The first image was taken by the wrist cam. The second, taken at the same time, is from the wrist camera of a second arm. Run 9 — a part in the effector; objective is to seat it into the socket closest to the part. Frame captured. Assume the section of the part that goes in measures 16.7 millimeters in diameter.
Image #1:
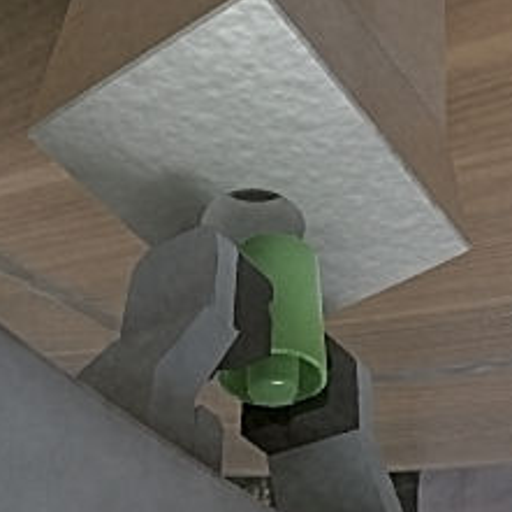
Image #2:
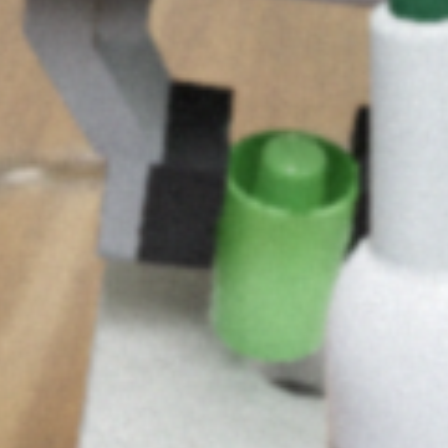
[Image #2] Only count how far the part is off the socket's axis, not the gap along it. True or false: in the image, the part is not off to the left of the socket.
False

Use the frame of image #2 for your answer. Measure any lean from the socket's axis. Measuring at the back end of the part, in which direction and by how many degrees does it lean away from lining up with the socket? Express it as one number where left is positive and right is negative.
+3.3°

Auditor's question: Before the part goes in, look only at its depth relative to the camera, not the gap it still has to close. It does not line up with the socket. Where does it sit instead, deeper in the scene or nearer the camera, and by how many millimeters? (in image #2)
Nearer the camera, 1.2 mm
